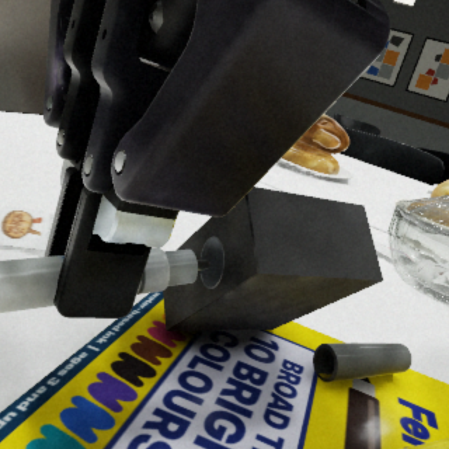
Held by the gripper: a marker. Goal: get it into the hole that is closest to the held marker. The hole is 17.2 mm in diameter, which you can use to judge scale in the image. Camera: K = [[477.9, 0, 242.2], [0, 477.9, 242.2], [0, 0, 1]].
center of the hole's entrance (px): (211, 262)
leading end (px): (209, 264)
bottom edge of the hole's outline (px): (209, 287)
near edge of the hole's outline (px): (223, 263)
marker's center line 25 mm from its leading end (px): (142, 271)
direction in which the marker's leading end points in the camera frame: [0.83, -0.07, 0.55]
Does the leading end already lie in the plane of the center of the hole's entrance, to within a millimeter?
yes
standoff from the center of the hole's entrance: 1 mm
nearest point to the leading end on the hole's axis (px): (209, 262)
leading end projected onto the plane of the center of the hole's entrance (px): (211, 264)
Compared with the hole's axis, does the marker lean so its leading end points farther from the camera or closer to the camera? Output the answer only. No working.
farther
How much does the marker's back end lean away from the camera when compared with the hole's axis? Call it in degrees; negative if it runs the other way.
-2
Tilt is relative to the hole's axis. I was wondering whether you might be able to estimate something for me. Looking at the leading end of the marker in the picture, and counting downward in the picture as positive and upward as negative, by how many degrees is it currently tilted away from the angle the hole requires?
-9°
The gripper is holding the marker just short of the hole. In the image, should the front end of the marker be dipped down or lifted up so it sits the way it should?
down
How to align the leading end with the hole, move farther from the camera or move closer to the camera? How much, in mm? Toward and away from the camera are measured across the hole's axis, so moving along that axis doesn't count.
0 mm
